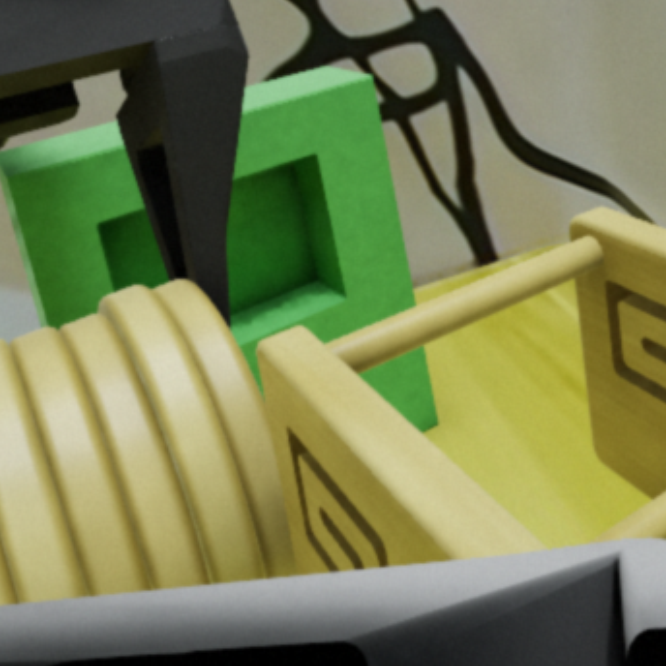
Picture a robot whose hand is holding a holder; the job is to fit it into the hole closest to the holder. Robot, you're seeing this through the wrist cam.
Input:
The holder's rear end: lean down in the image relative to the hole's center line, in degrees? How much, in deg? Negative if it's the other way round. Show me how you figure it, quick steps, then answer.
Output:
Leading end at (463, 397)
50 mm back along its center line: (627, 526)
If it were straight, that would be at (629, 518)
The difference has a component of 6.7 px down in the image
At about 5.97 px/mm, that's 6.7 / 5.97 = 1.1 mm
Its rear end leans asin(1.1 / 50) = 1° that way, so its leading end points up in the image
Final answer: 1
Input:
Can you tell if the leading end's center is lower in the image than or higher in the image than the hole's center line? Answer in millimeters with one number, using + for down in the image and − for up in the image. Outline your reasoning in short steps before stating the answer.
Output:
Leading end at (463, 397), hole at (232, 264)
Gap along the axis ≈ 167.1 mm
Pushed straight in, it lands at (216, 218)
Its miss has a component of 49.4 px up in the image
Scale that way ≈ 2.7 px/mm
Offset = 49.4 / 2.7 = 18.3 mm
Final answer: -18.3
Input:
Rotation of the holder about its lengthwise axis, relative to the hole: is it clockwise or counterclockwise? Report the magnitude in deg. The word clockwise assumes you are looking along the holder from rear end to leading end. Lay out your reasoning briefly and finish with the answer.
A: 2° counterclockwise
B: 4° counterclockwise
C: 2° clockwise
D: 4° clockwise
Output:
Across its leading end, its midline runs from (279, 488) to (607, 325)
Matched to the hole, that would run from (280, 494) to (607, 321)
So it's rolled about 2° clockwise
Final answer: C
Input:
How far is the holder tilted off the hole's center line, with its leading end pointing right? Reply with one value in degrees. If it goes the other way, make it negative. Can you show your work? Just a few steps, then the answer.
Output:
Leading end at (463, 397)
50 mm back along its center line: (627, 526)
If it were straight, that would be at (629, 518)
The difference has a component of 2.3 px left
At about 5.17 px/mm, that's 2.3 / 5.17 = 0.4 mm
Its rear end leans asin(0.4 / 50) = 0° that way
Final answer: 0
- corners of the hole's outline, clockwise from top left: (96, 223), (316, 152), (347, 299), (139, 388)
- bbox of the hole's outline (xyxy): [96, 152, 347, 388]
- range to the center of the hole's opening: 34.6 cm
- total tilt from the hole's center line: 1°
